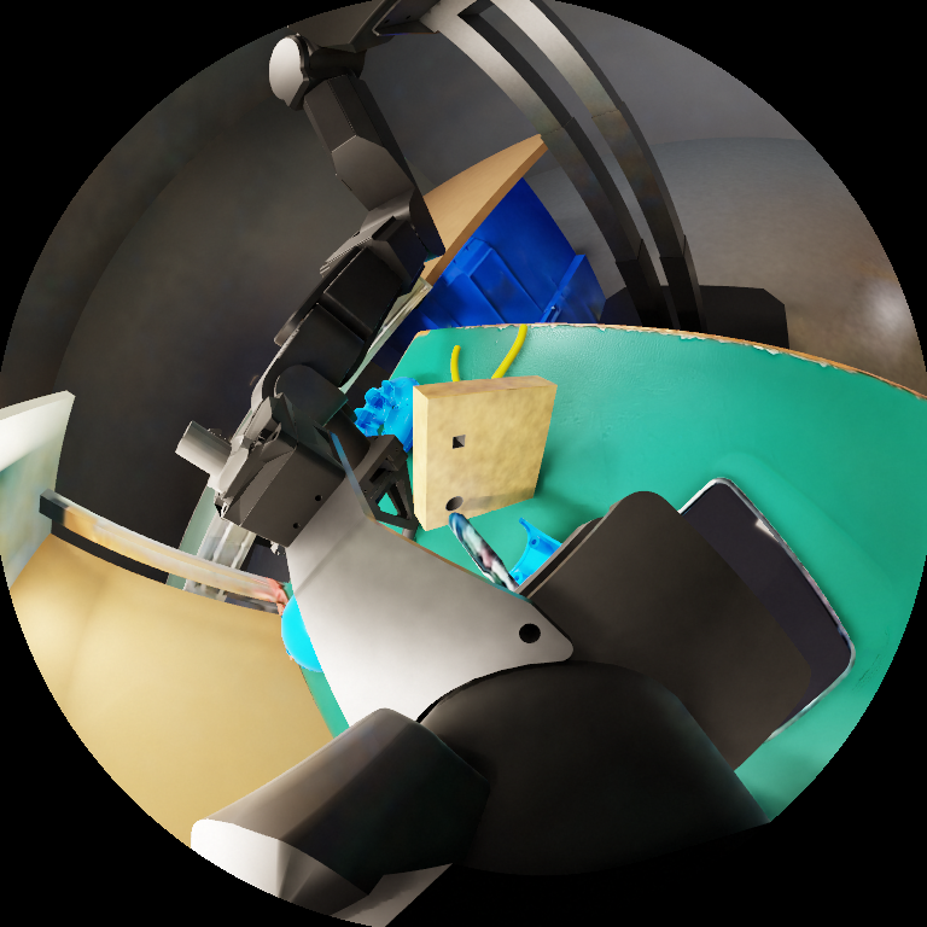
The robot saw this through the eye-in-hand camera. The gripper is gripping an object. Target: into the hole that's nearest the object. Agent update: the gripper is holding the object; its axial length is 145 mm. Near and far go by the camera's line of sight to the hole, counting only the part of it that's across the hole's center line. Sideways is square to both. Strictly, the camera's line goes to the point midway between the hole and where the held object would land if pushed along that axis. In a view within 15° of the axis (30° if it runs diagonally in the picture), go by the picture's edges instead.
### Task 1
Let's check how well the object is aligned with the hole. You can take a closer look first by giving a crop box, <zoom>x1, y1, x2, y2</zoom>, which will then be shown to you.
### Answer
<zoom>380, 460, 510, 590</zoom>
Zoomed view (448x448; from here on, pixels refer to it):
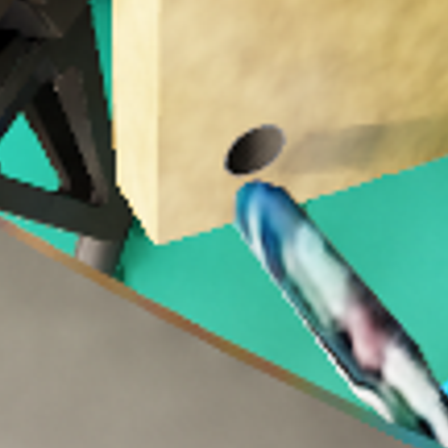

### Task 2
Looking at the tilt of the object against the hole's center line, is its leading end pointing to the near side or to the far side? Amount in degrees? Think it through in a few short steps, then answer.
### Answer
If it were straight, the object would be seen about 49° from end-on
It's seen about 49° from end-on
Its rear end leans 49 - 49 = 0°
Answer: 0°

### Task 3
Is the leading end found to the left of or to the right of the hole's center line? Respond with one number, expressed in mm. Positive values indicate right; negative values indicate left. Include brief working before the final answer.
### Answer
Leading end at (247, 190), hole at (254, 150)
Gap along the axis ≈ 10.7 mm
Pushed straight in, it lands at (223, 158)
Its miss has a component of 29.0 px left
Scale that way ≈ 4.97 px/mm
Offset = 29.0 / 4.97 = 5.8 mm
Answer: -5.8

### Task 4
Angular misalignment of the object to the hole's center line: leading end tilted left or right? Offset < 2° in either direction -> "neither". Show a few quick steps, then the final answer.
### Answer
Leading end at (247, 190)
50 mm back along its center line: (387, 368)
If it were straight, that would be at (383, 371)
The difference has a component of 4.8 px right
At about 6.06 px/mm, that's 4.8 / 6.06 = 0.8 mm
Its rear end leans asin(0.8 / 50) = 1° that way, so its leading end points left
Answer: neither

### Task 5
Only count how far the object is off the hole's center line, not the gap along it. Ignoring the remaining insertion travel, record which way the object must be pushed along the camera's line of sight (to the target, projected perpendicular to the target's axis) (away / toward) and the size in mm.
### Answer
Away, 3.7 mm

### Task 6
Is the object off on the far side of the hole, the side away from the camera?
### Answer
No

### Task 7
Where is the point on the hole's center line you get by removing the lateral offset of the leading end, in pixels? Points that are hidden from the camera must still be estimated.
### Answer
(279, 182)
